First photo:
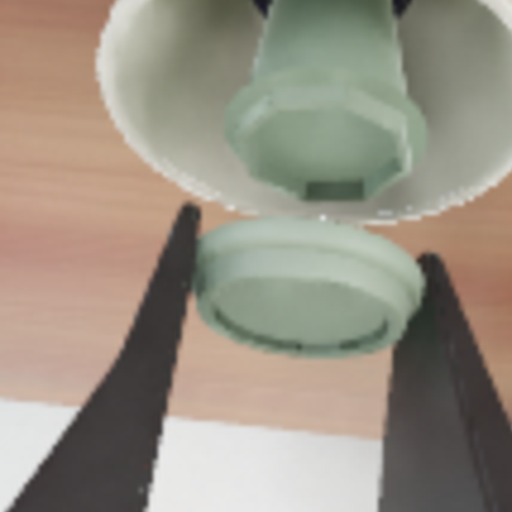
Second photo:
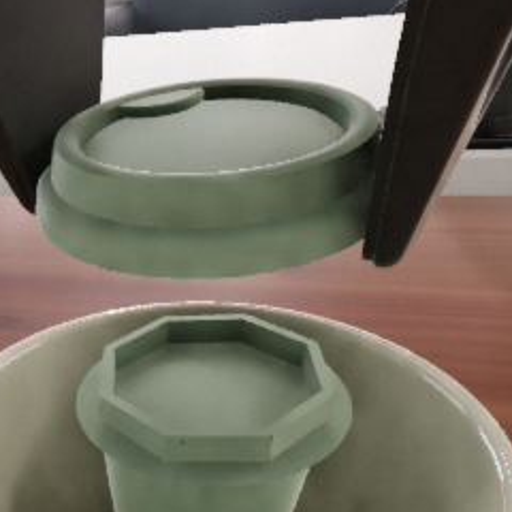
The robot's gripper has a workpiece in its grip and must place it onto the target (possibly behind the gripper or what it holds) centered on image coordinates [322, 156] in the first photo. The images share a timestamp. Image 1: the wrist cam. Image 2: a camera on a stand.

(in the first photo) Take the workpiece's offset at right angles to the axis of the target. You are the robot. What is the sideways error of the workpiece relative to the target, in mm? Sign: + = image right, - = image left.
-1.9 mm
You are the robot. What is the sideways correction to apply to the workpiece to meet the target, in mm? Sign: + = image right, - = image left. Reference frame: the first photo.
+1.9 mm
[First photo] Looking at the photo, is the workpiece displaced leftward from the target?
Yes
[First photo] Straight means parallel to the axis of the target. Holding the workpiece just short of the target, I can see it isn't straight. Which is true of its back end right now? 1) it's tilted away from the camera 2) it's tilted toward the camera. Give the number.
1
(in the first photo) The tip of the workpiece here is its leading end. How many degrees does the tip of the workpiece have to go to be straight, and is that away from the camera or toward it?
4.0°, away from the camera
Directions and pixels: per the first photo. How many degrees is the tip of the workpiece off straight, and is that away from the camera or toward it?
4.0°, toward the camera
